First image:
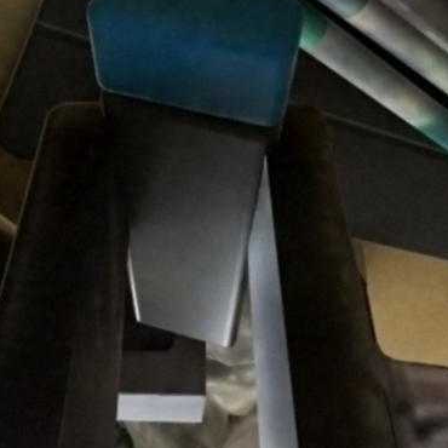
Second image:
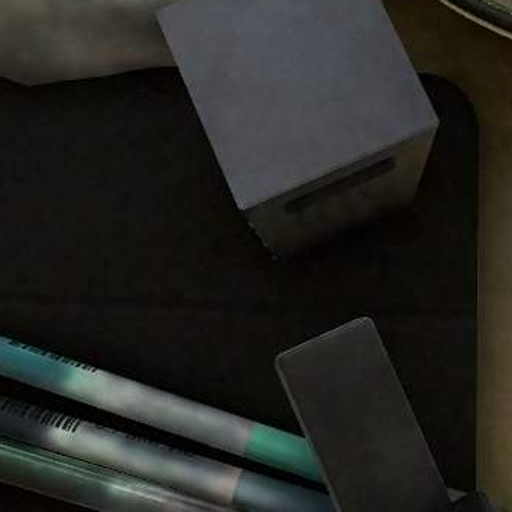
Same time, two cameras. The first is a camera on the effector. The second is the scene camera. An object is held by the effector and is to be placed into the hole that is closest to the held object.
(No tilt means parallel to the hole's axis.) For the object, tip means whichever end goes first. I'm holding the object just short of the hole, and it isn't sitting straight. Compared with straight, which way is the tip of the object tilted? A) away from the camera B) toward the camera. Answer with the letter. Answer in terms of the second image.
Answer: B

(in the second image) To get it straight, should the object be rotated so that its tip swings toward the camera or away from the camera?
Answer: Away from the camera

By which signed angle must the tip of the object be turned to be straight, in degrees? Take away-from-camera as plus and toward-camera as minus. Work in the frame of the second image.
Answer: +5°

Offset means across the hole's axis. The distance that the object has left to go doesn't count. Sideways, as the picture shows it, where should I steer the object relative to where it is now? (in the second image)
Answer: Further right

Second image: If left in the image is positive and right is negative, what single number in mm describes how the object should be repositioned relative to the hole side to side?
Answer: -14.4 mm

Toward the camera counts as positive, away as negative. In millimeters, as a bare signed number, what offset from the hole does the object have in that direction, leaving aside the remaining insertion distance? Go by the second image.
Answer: 6.3

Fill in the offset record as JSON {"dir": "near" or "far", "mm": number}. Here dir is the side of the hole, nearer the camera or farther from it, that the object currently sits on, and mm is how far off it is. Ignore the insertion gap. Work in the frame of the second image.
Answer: {"dir": "near", "mm": 6.3}

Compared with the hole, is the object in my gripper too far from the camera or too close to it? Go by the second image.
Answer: It's too close to the camera.
